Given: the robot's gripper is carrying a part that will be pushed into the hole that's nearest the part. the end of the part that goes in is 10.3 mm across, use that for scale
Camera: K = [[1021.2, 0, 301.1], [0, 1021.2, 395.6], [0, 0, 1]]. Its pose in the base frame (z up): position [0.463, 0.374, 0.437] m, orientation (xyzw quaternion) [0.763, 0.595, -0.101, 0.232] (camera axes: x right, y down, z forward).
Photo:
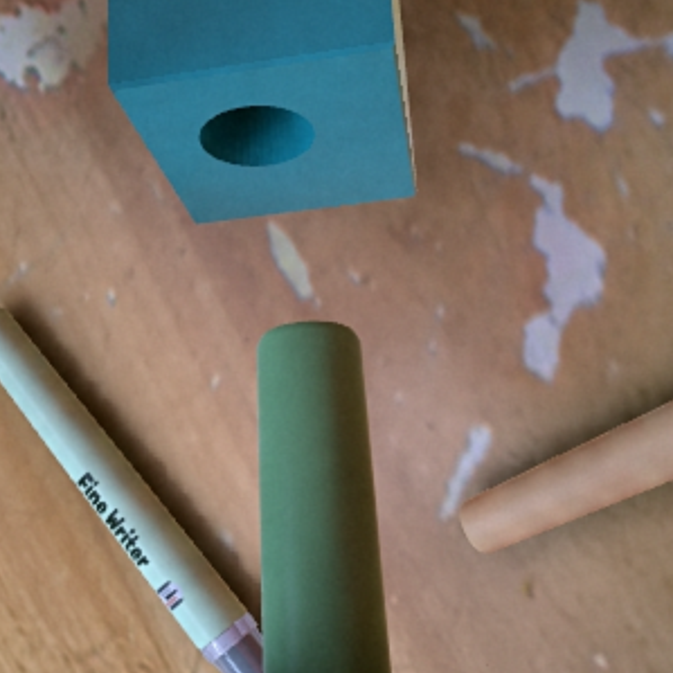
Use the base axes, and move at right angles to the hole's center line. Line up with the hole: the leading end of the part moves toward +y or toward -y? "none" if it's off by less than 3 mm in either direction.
-y
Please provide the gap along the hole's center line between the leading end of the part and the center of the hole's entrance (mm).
23.0 mm
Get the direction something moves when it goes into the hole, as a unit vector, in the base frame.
[-0.90, 0.00, -0.44]
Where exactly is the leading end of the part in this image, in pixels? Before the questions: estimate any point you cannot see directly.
(308, 335)
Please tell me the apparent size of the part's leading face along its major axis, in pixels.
105 px
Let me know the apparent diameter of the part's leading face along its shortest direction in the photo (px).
37 px
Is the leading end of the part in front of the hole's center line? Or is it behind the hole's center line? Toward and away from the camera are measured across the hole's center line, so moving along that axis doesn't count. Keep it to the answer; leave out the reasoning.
In front
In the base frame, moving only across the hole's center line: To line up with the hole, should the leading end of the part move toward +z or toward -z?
-z
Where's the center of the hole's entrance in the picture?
(257, 137)
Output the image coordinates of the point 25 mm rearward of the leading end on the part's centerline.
(324, 620)
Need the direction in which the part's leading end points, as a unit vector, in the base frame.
[-0.89, -0.01, -0.46]
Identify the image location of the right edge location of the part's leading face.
(360, 333)
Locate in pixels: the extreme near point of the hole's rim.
(254, 105)
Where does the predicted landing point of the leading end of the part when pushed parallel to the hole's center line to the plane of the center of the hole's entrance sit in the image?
(295, 108)
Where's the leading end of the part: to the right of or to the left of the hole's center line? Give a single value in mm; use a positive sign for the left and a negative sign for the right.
-3.9
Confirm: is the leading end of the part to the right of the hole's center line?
Yes
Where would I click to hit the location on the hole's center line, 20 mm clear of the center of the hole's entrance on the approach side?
(265, 325)
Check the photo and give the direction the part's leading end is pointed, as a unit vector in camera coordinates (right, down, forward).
[-0.05, -0.95, 0.30]
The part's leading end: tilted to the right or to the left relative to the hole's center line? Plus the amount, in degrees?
0°
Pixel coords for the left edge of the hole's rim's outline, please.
(199, 140)
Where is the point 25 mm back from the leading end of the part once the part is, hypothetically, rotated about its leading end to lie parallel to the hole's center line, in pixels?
(324, 621)
